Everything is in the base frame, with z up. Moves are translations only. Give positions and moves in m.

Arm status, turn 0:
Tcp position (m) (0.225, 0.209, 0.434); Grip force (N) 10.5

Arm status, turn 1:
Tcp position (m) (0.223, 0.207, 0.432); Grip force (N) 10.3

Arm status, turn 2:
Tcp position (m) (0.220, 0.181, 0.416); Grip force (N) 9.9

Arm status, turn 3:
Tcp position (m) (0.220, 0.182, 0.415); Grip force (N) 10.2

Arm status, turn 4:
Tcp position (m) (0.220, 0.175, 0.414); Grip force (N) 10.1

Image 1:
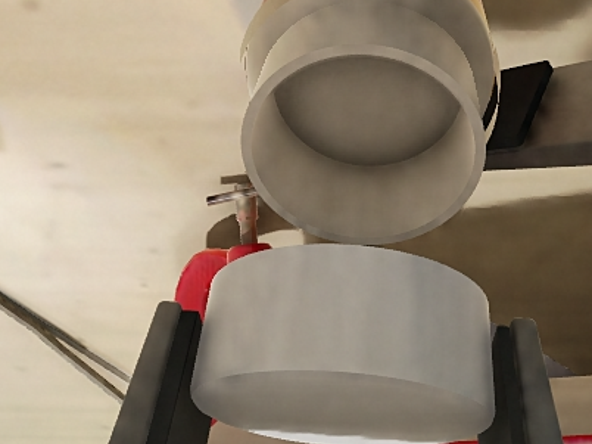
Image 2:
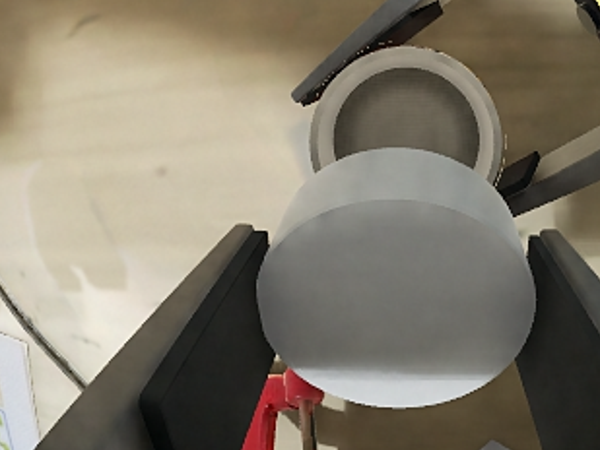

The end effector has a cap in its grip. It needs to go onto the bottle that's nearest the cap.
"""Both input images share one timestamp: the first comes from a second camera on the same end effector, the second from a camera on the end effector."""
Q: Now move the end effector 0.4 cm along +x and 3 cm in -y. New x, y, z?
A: (0.224, 0.145, 0.414)
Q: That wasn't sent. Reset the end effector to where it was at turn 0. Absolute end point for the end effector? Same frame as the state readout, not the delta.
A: (0.225, 0.209, 0.434)
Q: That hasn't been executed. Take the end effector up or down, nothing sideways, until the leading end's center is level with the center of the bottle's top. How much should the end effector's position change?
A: (0.000, 0.000, -0.015)
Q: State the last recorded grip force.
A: 10.1 N
